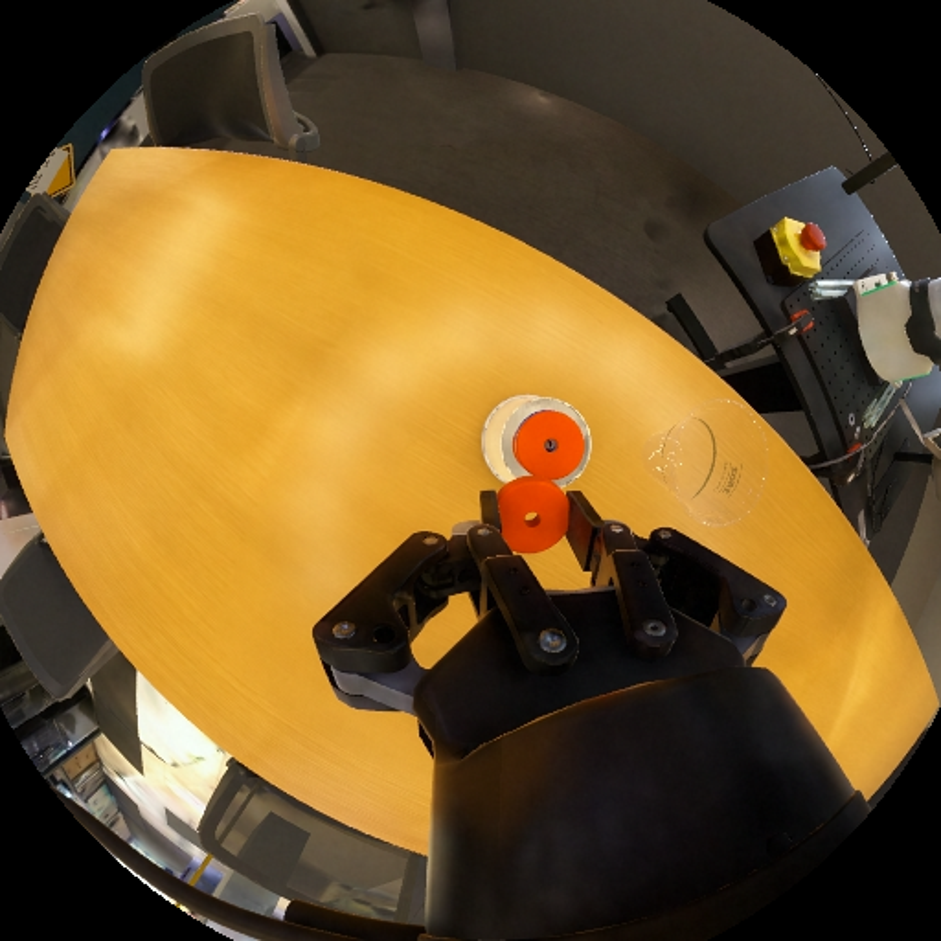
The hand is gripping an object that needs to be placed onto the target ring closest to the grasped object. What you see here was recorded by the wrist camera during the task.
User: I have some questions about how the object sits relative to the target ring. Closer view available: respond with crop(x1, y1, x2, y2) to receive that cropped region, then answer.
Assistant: crop(350, 360, 630, 640)
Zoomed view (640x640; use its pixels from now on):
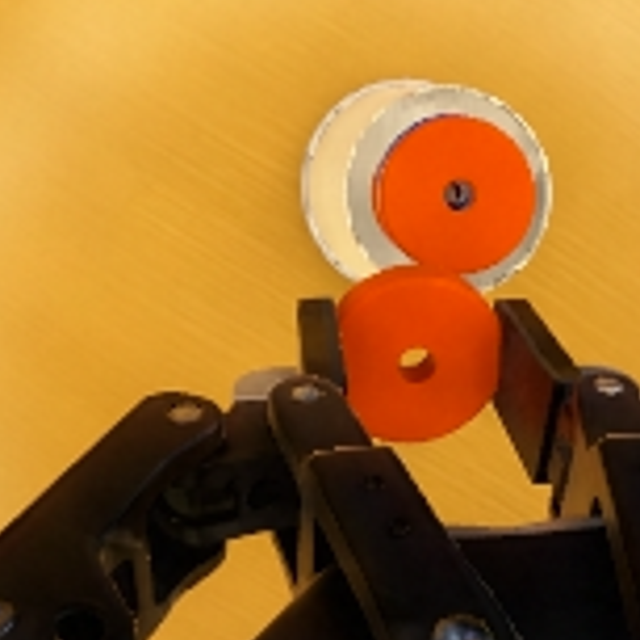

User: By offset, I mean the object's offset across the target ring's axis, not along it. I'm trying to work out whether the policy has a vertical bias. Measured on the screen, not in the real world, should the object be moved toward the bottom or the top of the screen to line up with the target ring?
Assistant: Top

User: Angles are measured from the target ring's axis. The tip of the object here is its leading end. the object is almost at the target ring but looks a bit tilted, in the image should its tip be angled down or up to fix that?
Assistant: its tip should be angled down.

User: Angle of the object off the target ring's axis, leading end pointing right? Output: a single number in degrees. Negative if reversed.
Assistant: -4

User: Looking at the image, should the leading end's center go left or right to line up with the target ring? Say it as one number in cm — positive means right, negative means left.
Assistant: 1.4
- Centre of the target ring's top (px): (460, 195)
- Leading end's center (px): (409, 345)
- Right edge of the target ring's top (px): (536, 196)
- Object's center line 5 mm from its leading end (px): (413, 356)
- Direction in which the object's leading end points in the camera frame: [-0.02, -0.31, 0.95]
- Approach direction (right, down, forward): [0.06, -0.08, 0.99]

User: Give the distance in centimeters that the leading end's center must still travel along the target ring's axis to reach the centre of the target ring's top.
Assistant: Hard to tell from nearly end-on: about 1.5 to 3.6 cm. A look from the side would settle it.
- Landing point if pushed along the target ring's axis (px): (400, 328)
